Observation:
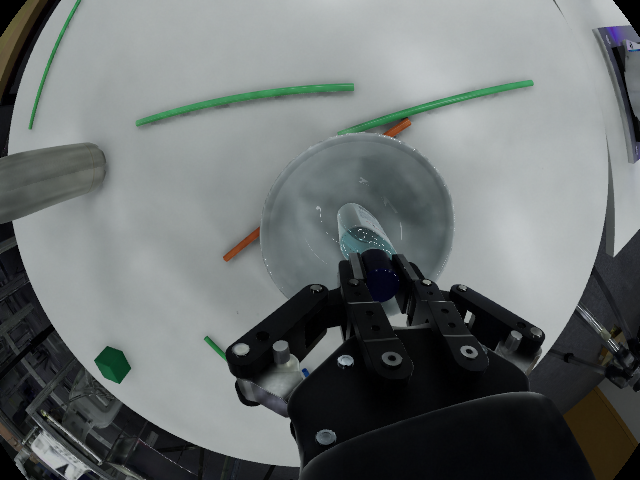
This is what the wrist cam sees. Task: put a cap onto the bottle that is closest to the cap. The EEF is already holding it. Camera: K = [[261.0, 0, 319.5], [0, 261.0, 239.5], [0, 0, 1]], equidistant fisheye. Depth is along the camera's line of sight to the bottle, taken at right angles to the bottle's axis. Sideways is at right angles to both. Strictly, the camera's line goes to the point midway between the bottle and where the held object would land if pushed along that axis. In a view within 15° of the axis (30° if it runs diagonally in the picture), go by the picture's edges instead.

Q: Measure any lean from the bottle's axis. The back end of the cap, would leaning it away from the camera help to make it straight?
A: No

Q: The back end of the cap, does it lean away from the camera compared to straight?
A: Yes
